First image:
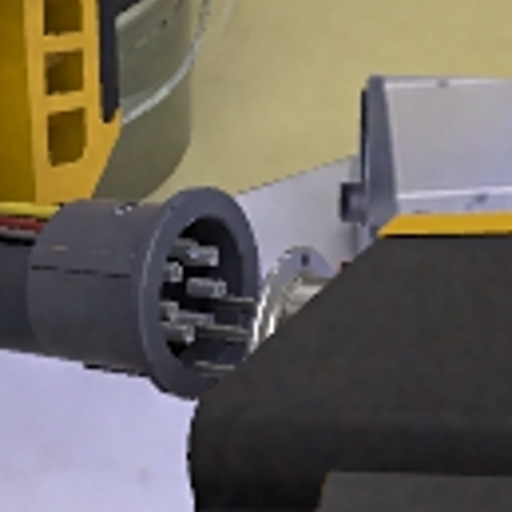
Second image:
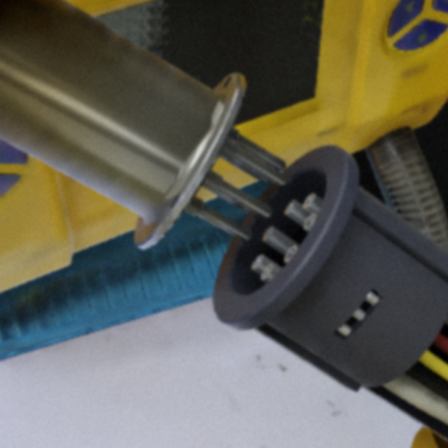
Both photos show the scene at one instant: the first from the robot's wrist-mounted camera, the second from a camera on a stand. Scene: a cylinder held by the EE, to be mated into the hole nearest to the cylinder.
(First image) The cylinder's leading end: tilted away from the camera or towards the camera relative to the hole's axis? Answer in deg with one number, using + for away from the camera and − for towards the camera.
-6
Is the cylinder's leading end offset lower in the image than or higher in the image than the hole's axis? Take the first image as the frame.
Lower
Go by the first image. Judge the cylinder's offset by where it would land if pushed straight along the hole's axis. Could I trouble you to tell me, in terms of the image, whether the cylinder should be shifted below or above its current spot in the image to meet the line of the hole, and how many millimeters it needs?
Above, 6.6 mm
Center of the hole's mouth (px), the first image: [205, 291]
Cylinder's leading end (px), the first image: [214, 340]
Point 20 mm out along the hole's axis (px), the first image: [323, 304]
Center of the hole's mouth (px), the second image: [276, 229]
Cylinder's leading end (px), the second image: [265, 203]
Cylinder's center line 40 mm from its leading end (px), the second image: [19, 61]
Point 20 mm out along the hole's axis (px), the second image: [161, 150]
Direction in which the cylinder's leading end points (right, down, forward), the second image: [0.82, 0.49, 0.29]
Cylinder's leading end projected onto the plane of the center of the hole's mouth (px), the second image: [272, 208]
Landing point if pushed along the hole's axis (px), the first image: [206, 339]
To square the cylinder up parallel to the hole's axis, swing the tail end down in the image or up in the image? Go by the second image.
Up
